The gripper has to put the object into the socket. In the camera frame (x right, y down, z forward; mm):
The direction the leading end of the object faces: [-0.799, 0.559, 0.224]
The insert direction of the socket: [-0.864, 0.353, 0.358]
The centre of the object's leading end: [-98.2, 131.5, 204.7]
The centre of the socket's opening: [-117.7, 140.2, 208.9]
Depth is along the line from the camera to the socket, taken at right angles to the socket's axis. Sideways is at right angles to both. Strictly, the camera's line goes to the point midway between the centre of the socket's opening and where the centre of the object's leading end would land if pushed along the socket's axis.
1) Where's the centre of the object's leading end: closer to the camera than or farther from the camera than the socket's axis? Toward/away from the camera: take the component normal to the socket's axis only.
Farther

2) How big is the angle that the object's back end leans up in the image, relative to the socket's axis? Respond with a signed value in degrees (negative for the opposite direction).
15

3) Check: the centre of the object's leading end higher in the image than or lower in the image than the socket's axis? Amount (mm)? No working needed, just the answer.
2 mm higher
